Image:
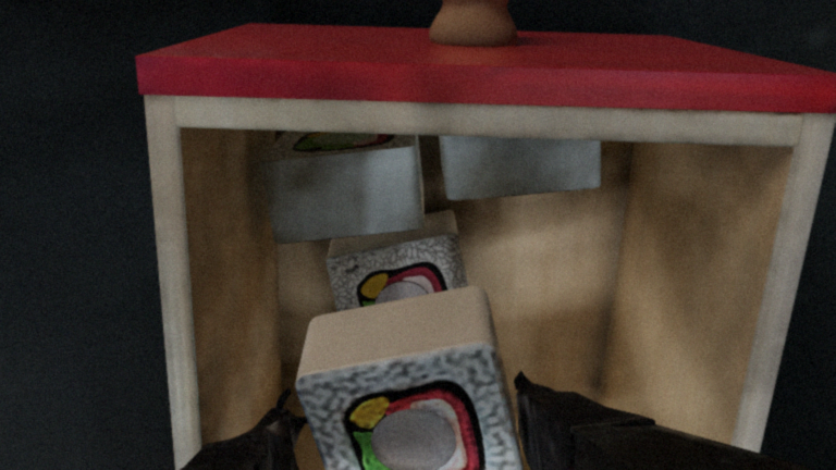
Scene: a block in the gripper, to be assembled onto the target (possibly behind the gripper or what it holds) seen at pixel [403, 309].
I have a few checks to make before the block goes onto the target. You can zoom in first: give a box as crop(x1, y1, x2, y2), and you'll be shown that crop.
crop(150, 10, 610, 470)
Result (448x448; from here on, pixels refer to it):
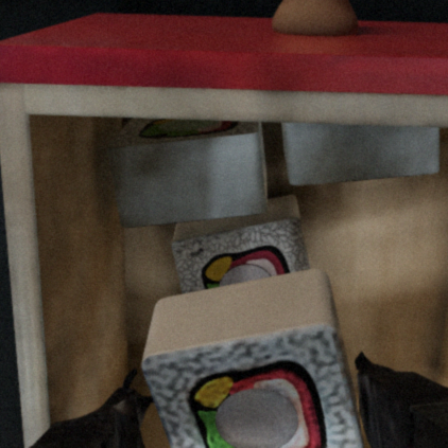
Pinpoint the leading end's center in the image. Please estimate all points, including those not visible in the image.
[258, 349]
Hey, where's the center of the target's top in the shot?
[247, 291]
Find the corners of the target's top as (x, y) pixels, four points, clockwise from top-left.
[166, 245], [298, 217], [324, 334], [199, 359]
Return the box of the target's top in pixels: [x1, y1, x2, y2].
[166, 217, 324, 359]
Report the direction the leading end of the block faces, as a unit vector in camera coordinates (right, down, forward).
[0.00, -0.47, 0.88]
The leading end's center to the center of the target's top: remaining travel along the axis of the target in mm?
43.1 mm
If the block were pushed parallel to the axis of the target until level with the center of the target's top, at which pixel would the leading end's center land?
[256, 270]
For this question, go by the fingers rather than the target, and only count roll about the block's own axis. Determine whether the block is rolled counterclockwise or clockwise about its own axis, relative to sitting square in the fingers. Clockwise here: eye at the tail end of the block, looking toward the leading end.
Counterclockwise
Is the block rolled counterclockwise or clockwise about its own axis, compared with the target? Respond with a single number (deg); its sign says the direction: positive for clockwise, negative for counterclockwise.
-1
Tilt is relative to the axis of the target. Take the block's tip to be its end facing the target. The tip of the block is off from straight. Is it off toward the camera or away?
toward
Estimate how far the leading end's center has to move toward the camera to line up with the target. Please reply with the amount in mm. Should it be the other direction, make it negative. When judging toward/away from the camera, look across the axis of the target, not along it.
-6.5
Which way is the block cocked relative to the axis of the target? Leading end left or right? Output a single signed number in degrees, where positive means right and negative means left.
0
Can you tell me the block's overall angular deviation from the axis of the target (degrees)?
8°
